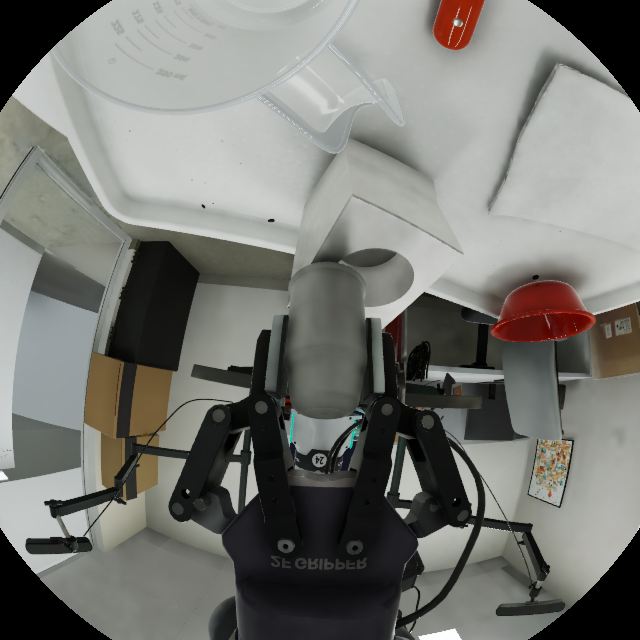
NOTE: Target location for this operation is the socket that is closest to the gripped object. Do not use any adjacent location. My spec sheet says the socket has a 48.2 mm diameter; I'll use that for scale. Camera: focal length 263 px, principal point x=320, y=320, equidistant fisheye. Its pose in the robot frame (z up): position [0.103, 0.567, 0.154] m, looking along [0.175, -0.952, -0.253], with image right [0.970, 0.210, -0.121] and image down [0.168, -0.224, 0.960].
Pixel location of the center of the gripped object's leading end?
x=327, y=289
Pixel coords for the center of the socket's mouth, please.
x=372, y=281
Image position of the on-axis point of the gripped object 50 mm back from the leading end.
x=325, y=367
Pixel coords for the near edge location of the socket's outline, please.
x=373, y=248
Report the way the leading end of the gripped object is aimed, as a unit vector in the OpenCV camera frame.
[0.03, -0.80, 0.60]
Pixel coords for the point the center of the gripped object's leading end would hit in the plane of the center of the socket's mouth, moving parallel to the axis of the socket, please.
x=327, y=286
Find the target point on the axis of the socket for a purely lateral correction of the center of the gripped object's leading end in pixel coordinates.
x=373, y=283
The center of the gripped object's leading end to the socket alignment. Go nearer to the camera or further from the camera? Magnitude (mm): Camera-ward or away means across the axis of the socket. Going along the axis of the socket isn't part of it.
nearer, 3 mm
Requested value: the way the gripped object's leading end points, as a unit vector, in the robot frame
[0.00, -0.38, -0.92]
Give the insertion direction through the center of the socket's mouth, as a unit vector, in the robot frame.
[0.00, -0.36, -0.93]
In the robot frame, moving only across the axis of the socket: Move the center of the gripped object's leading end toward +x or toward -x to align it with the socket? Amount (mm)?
+x, 23 mm
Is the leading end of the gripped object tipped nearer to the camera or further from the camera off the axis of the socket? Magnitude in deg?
further, 2°
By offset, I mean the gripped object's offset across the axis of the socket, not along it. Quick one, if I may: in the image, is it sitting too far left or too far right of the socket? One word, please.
left
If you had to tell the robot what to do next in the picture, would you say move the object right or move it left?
I'd say move it right.
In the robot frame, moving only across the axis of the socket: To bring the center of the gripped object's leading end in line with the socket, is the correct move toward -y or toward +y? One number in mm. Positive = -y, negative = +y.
-11
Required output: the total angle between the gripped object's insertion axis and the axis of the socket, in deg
2°
